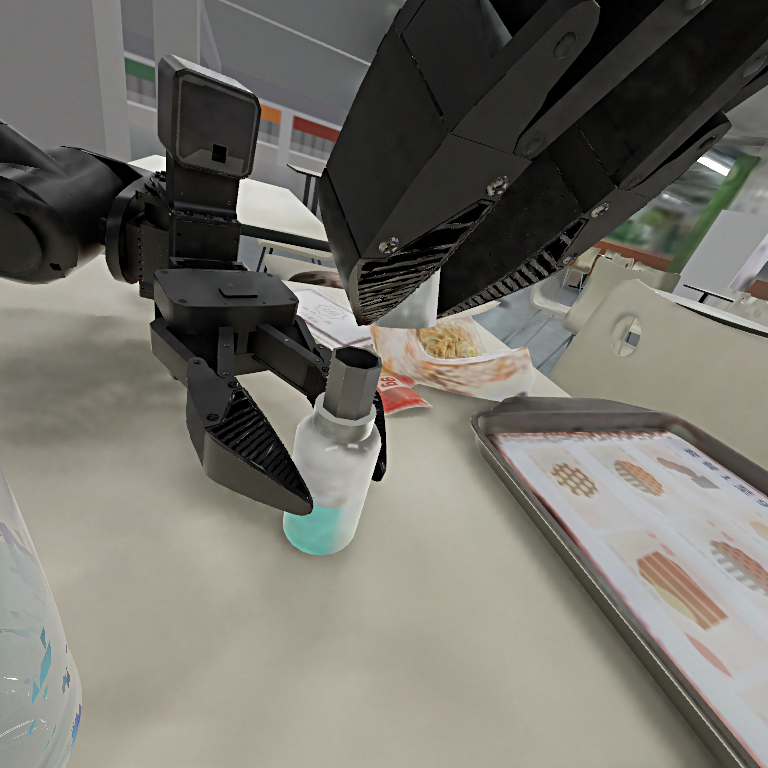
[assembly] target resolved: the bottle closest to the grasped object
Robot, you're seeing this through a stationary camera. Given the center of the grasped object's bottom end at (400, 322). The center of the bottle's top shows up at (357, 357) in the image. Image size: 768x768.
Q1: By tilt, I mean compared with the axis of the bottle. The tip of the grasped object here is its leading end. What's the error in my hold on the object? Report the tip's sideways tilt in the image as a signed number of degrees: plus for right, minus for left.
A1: 12°
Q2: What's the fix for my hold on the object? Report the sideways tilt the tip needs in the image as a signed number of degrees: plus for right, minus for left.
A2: -12°
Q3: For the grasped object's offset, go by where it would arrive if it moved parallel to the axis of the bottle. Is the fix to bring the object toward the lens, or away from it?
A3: Toward the lens, 2.5 mm.
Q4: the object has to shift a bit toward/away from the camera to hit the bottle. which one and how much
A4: toward, 2.5 mm
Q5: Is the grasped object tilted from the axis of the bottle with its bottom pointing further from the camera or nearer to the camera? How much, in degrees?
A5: Nearer, 11 deg
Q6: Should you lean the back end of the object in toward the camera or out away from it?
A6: toward
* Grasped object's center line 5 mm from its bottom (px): (401, 309)
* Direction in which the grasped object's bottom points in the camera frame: [-0.03, 0.95, 0.32]
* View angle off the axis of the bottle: 64 deg
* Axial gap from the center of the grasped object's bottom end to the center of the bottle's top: 17.9 mm
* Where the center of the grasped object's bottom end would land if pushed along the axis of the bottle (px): (389, 362)
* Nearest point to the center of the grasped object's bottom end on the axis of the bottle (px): (366, 316)
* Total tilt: 16 deg
